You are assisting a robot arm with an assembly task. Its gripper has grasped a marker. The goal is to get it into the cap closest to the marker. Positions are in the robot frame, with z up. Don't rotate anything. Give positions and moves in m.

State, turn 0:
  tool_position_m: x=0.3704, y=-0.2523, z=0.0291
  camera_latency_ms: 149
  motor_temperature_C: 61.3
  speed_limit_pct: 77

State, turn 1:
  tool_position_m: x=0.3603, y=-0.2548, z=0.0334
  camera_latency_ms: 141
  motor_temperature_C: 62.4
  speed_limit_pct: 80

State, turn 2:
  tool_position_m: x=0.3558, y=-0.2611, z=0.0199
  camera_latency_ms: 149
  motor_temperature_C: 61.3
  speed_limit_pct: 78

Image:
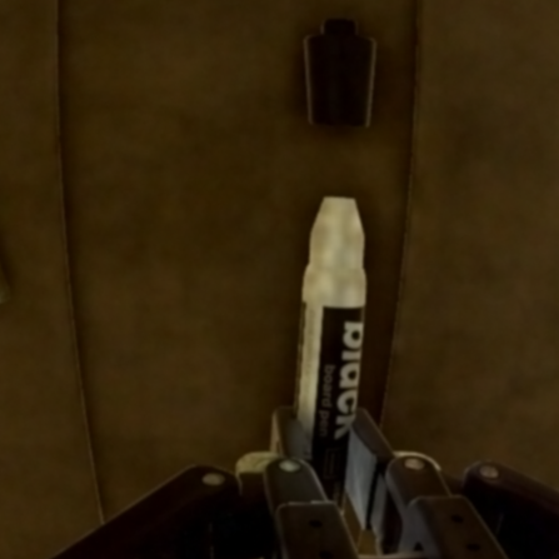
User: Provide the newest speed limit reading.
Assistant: 78%
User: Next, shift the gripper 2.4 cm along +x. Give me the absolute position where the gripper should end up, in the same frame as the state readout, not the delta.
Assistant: x=0.3798, y=-0.2611, z=0.0199
